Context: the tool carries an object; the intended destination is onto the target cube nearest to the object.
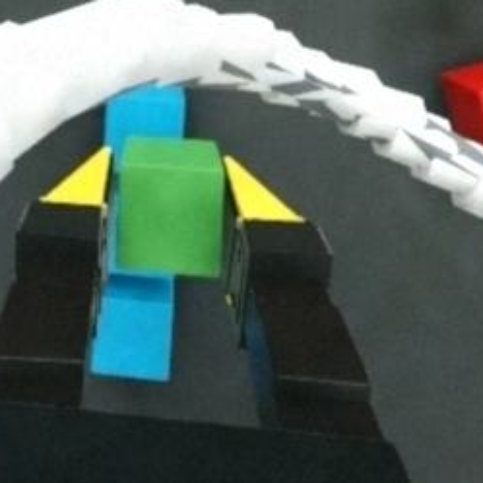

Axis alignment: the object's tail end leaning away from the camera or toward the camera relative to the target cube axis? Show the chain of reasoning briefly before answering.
Leading end at (168,183)
20 mm back along its center line: (169,206)
If it were straight, that would be at (169,211)
The difference has a component of 4.5 px toward the camera
At about 3.3 px/mm, that's 4.5 / 3.3 = 1.4 mm
Its tail end leans asin(1.4 / 20) = 4° that way, so its leading end points away from the camera
So: toward
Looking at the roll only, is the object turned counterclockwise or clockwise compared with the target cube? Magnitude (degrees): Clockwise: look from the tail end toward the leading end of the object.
1 deg counterclockwise
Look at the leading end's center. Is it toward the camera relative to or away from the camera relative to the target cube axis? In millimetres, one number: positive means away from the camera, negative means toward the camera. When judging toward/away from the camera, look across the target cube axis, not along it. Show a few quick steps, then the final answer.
Leading end at (168,183), target cube at (143,136)
Gap along the axis ≈ 26.8 mm
Pushed straight on, it lands at (168,153)
Its miss has a component of 15.1 px away from the camera
Scale that way ≈ 2.58 px/mm
Offset = 15.1 / 2.58 = 5.9 mm
So: 5.9
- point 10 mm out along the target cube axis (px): (142,146)
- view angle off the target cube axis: 19 deg
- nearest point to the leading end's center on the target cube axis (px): (140,163)
